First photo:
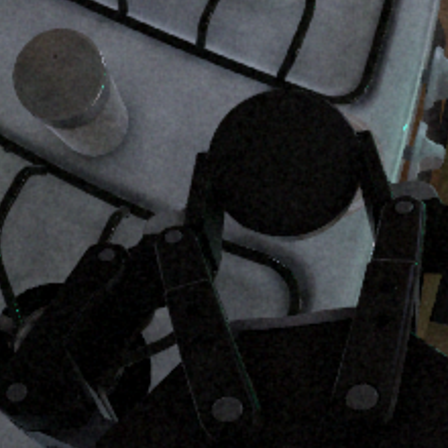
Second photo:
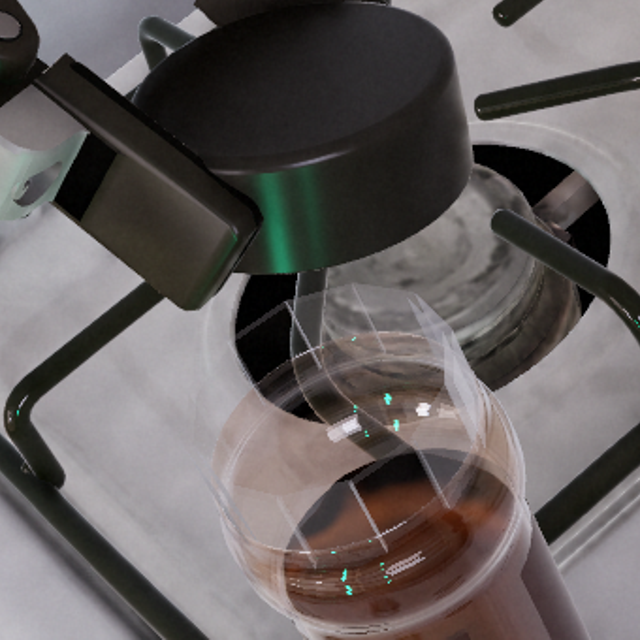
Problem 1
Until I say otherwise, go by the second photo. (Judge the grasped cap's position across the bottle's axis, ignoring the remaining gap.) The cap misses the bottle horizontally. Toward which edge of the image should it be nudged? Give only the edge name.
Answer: left

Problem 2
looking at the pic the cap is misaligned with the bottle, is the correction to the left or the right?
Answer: to the left

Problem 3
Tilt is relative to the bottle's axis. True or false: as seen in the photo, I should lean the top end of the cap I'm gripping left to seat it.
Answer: True

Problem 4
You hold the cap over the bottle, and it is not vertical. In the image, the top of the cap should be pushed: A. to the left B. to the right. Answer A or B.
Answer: A

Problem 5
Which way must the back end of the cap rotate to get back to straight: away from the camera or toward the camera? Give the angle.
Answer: Toward the camera, 5°

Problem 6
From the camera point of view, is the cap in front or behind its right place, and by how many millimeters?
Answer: Behind, 22.4 mm

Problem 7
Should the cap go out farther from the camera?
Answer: No

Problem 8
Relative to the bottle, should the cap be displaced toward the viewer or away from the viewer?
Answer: Toward the viewer
